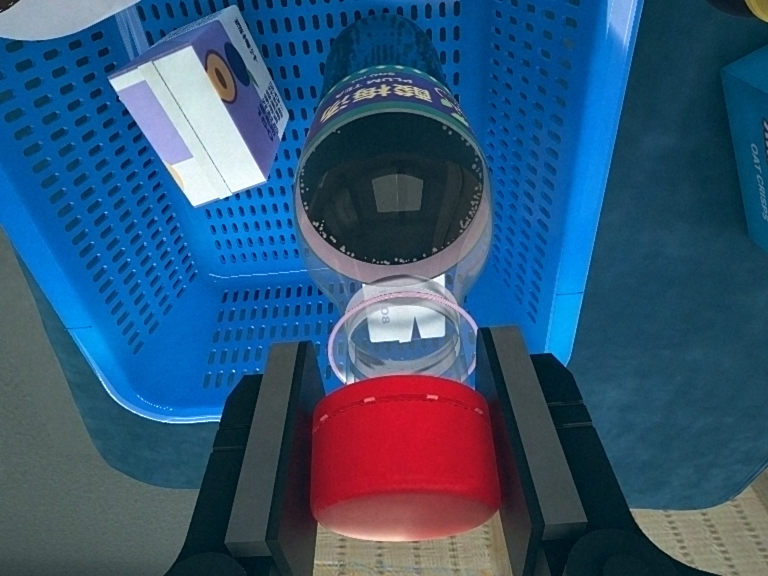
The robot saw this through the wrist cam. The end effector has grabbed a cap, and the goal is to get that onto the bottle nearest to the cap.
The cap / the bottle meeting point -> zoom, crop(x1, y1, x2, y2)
crop(280, 256, 600, 576)
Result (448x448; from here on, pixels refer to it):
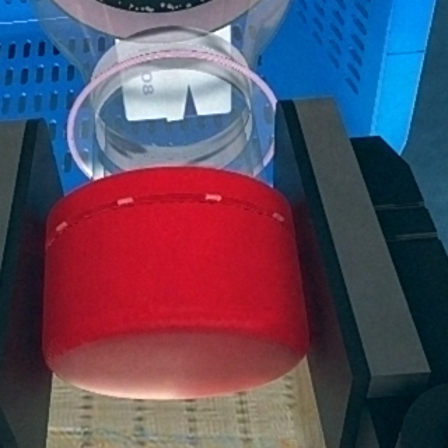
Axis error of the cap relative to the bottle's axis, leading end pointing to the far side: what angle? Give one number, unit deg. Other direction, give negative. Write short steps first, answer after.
Leading end at (169, 225)
10 mm back along its center line: (173, 305)
If it were straight, that would be at (173, 297)
The difference has a component of 10.6 px to the far side
At about 4.85 px/mm, that's 10.6 / 4.85 = 2.2 mm
Its rear end leans asin(2.2 / 10) = 13° that way, so its leading end points to the near side
Final answer: -13
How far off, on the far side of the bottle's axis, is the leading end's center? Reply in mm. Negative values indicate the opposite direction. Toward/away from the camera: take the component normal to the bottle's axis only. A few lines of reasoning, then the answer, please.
Leading end at (169, 225), bottle at (181, 222)
Gap along the axis ≈ 4.8 mm
Pushed straight on, it lands at (167, 195)
Its miss has a component of 27.8 px to the near side
Scale that way ≈ 4.8 px/mm
Offset = 27.8 / 4.8 = 5.8 mm
Final answer: -5.8
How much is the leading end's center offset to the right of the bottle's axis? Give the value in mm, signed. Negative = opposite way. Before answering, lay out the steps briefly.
Leading end at (169, 225), bottle at (181, 222)
Gap along the axis ≈ 4.8 mm
Pushed straight on, it lands at (167, 195)
Its miss has a component of 12.2 px left
Scale that way ≈ 7.48 px/mm
Offset = 12.2 / 7.48 = 1.6 mm
Final answer: -1.6
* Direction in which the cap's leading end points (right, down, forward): [-0.03, -0.78, 0.63]
